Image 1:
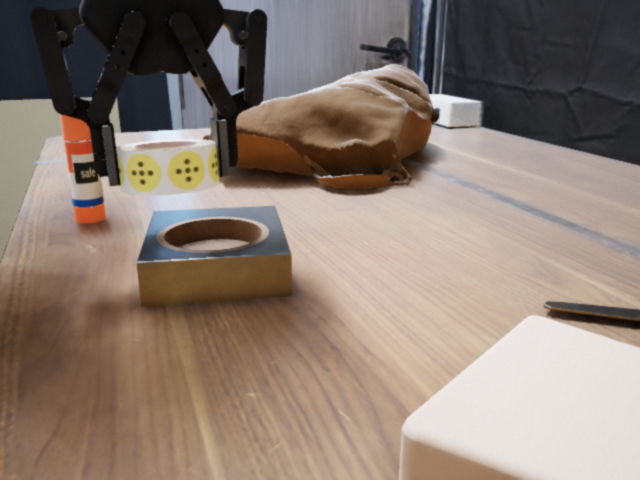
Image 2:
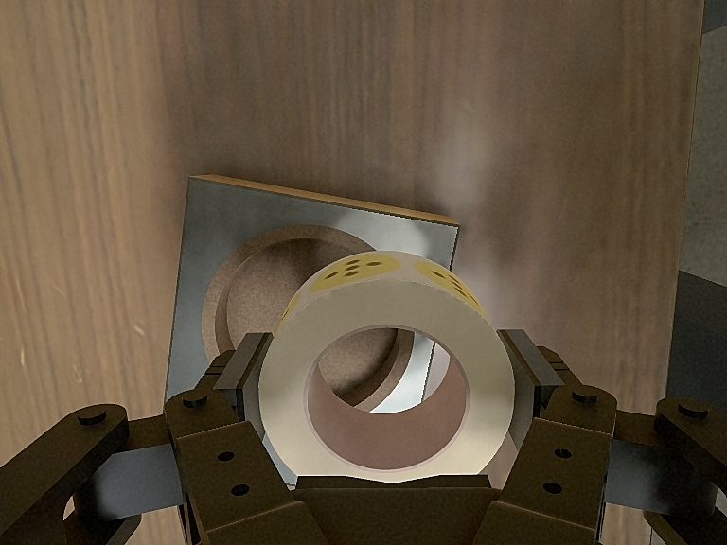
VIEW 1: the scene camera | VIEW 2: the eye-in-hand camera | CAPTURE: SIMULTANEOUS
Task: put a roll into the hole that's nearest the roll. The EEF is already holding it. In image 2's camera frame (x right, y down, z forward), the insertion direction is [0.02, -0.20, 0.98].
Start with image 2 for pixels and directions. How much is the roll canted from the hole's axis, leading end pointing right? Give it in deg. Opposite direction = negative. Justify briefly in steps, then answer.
Leading end at (383, 354)
20 mm back along its center line: (385, 387)
If it were straight, that would be at (384, 381)
The difference has a component of 1.9 px right
At about 3.86 px/mm, that's 1.9 / 3.86 = 0.5 mm
Its tail end leans asin(0.5 / 20) = 1° that way, so its leading end points left
Answer: -1

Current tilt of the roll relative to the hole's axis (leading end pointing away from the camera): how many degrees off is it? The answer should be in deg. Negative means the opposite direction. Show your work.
Leading end at (383, 354)
20 mm back along its center line: (385, 387)
If it were straight, that would be at (384, 381)
The difference has a component of 5.9 px farther from the camera
At about 3.64 px/mm, that's 5.9 / 3.64 = 1.6 mm
Its tail end leans asin(1.6 / 20) = 5° that way, so its leading end points closer to the camera
Answer: -5

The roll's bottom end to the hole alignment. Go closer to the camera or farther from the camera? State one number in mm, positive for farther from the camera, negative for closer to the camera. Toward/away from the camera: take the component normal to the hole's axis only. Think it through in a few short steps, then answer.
Image 2: leading end at (383, 354), hole at (307, 330)
Image 1: leading end at (170, 186), hole at (213, 233)
Let g be the gap along the axis, d the offset away from image 2's camera, and s the offset to the right in image 2
s ≈ 25.7 mm
In image 2 it looks -1.6 mm out along the axis: 0.32 g + 0.93 d - 0.19 s = -1.6
In image 1 it looks 32.6 mm out along the axis: 0.95 g + 0.32 d + 0.01 s = 32.6
Solving: g = 37.2 mm, d = -9.3 mm
Answer: +9.3

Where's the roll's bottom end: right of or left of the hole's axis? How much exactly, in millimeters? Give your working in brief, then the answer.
Leading end at (383, 354), hole at (307, 330)
Gap along the axis ≈ 37.4 mm
Pushed straight in, it lands at (381, 318)
Its miss has a component of 70.8 px right
Scale that way ≈ 2.75 px/mm
Offset = 70.8 / 2.75 = 25.7 mm
Answer: 25.7 mm right
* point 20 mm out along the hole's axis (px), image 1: (211, 206)
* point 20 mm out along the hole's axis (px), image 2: (300, 349)
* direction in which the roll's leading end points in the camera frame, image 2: [0.01, -0.28, 0.96]
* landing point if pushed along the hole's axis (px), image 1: (175, 239)

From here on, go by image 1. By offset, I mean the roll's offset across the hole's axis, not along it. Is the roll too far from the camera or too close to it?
Too close to the camera, by 8.0 mm.

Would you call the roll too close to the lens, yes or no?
Yes

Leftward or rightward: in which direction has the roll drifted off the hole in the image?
Leftward
